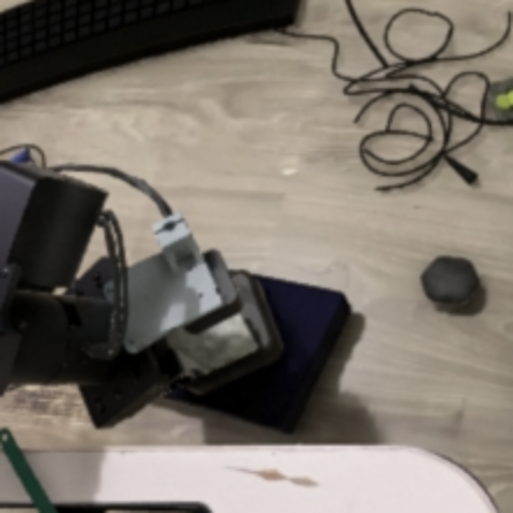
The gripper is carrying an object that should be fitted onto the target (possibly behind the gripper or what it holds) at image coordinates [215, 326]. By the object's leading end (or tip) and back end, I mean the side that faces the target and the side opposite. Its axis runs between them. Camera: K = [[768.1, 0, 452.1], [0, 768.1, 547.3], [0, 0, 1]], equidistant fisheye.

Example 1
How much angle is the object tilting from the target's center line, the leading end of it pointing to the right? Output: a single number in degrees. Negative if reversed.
-18
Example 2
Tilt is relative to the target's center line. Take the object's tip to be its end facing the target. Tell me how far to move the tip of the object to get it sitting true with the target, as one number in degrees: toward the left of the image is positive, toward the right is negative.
-18°
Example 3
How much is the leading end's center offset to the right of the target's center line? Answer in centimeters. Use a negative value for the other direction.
-1.1
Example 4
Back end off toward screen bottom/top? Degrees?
Toward screen top, 7°
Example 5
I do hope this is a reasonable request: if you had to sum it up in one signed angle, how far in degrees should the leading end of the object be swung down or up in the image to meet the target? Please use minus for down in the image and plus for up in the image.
+7°
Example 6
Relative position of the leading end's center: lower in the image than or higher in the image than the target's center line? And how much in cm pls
2.7 cm lower
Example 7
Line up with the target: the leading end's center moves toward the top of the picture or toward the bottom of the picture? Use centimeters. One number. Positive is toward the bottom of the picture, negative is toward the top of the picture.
-2.7
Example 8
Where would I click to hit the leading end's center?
(186, 349)
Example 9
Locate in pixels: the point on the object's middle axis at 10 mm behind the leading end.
(186, 345)
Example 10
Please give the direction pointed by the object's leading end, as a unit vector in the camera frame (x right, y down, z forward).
[-0.27, 0.11, 0.96]
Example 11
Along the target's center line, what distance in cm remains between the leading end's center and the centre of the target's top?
Hard to tell from this far: probably 0 to 6.2 cm. A closer look would settle it.
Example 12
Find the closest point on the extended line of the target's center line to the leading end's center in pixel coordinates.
(201, 315)
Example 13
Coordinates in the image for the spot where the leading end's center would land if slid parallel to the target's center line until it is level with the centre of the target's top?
(201, 359)
